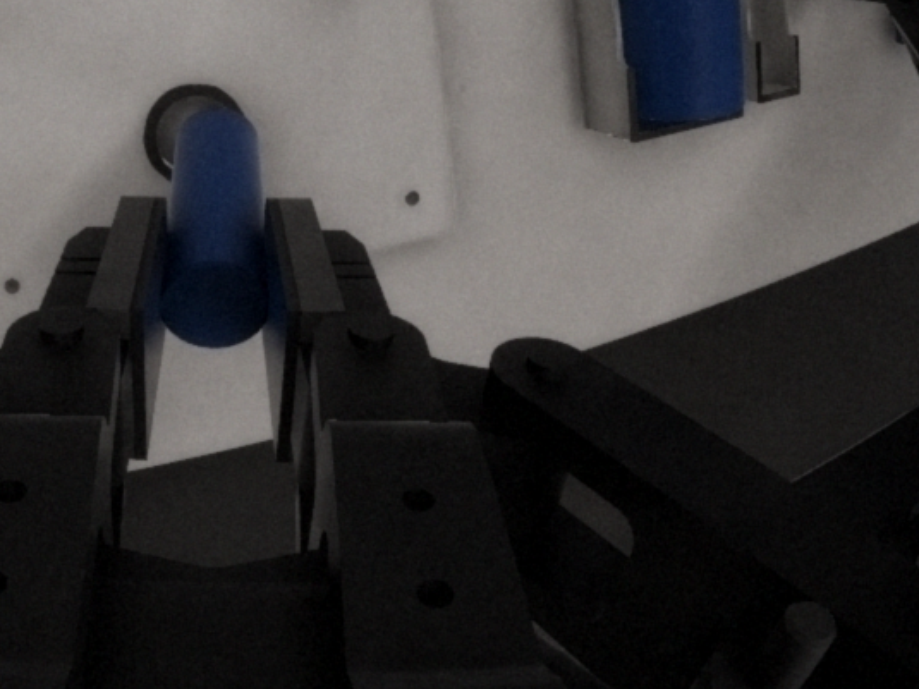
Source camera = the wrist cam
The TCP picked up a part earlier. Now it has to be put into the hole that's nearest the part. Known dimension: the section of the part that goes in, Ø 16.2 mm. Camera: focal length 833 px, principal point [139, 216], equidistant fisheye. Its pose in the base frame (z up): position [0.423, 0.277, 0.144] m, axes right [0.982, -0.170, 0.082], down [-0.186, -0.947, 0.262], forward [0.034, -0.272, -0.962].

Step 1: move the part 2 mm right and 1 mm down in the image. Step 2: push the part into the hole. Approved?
No. That move goes the wrong way. Swing the part's tail end 10 degrees right and 17 degrees up in the image, pivoting on its leading end. Shift the part 2 mm left and 1 mm down in the image. Then push it straight in.
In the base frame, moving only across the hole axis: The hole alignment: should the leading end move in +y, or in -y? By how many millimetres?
0 mm
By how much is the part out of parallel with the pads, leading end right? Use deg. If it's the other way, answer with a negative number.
0
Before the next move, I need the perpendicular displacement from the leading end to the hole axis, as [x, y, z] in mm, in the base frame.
[-2.2, -0.2, 0.0]
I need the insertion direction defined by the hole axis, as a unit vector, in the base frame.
[0.00, 0.00, -1.00]
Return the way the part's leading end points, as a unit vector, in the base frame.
[0.22, 0.26, -0.94]
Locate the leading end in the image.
[217, 144]
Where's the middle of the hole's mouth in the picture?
[196, 136]
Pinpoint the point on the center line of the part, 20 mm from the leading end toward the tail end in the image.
[216, 198]
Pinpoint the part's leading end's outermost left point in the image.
[175, 141]
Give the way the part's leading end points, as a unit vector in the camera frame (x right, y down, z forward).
[0.09, -0.54, 0.84]
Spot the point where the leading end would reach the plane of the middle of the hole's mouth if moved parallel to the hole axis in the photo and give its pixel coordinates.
[207, 133]
